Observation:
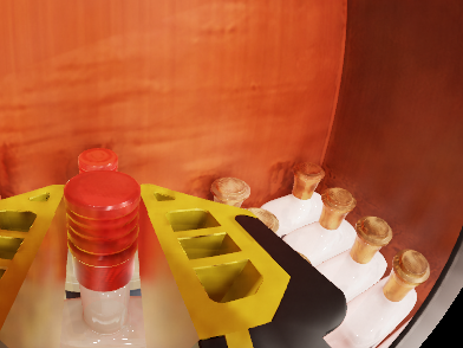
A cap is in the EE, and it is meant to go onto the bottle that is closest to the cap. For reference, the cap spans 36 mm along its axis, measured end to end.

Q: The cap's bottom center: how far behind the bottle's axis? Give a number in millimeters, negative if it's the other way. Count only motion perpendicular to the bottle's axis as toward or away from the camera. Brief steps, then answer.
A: Bottom at (103, 271), bottle at (104, 274)
Gap along the axis ≈ 1.5 mm
Pushed straight on, it lands at (103, 273)
Its miss has a component of 0.7 px away from the viewer
Scale that way ≈ 2.11 px/mm
Offset = 0.7 / 2.11 = 0.3 mm
So: 0.3
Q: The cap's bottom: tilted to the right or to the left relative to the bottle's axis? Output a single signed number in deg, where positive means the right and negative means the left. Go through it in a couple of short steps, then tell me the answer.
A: Bottom at (103, 271)
30 mm back along its center line: (102, 204)
If it were straight, that would be at (101, 208)
The difference has a component of 1.0 px to the right
At about 3.43 px/mm, that's 1.0 / 3.43 = 0.3 mm
Its upper end leans asin(0.3 / 30) = 1° that way, so its bottom points to the left
So: -1
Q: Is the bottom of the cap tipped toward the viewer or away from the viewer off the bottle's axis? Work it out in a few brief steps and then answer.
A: If it were straight, the cap would be seen about 38° from end-on
It's seen about 42° from end-on
Its upper end leans 42 - 38 = 4° away from the viewer, so its bottom points toward the viewer
So: Toward
